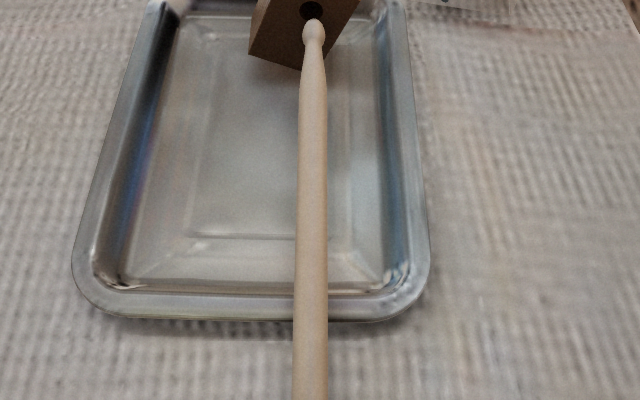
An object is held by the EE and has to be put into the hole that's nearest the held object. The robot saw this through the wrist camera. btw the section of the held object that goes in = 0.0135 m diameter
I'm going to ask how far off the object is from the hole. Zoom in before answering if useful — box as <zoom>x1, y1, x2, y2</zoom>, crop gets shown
<zoom>260, 0, 380, 120</zoom>
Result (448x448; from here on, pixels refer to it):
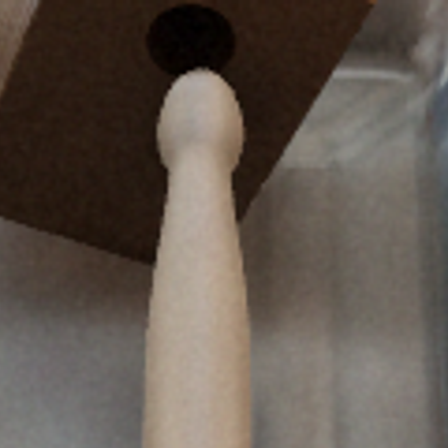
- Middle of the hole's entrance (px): (191, 42)
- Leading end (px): (201, 80)
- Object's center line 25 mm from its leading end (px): (200, 204)
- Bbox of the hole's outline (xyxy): [146, 4, 235, 79]
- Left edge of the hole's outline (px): (146, 41)
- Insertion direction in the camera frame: [0.00, -0.88, 0.47]
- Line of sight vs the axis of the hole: 39 degrees
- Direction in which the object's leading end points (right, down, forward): [0.00, -0.92, 0.39]
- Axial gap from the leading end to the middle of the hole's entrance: 8.5 mm
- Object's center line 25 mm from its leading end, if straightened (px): (200, 193)
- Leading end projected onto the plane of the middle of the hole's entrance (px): (201, 44)
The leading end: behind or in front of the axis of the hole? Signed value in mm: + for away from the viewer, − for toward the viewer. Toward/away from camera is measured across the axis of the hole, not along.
+0.3
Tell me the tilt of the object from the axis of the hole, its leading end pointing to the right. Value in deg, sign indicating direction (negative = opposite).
0
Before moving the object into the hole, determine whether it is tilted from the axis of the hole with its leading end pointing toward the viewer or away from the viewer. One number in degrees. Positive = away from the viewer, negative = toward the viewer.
-5
